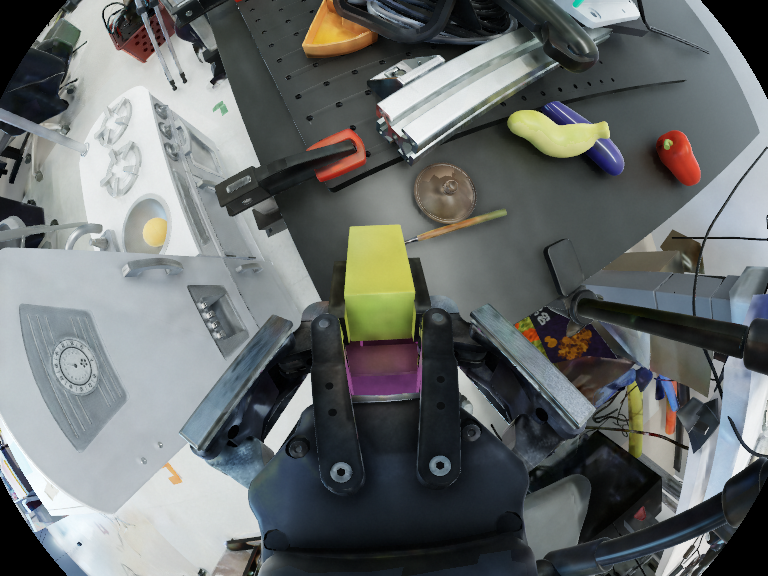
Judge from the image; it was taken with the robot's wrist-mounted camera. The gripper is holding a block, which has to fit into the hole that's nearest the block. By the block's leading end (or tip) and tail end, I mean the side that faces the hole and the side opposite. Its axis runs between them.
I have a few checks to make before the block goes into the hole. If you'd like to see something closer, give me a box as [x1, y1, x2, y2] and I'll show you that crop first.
[320, 230, 470, 380]
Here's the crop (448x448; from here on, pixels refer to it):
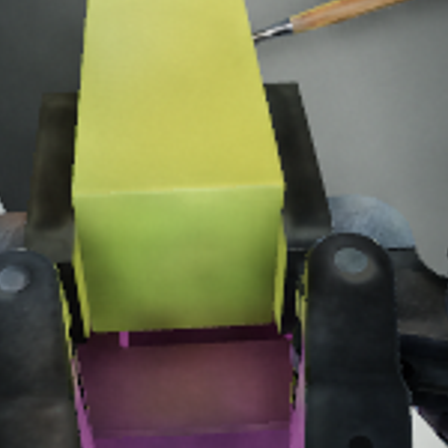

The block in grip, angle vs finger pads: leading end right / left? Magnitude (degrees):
left, 1°

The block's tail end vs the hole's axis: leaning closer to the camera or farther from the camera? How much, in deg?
closer, 5°

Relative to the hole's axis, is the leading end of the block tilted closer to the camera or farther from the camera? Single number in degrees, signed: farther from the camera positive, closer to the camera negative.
5
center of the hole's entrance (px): (202, 226)
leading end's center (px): (174, 205)
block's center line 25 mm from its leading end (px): (171, 92)
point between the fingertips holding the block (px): (172, 131)
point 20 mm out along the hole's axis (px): (200, 136)
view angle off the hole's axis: 52°
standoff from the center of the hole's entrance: 5.5 mm
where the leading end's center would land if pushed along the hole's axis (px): (175, 228)
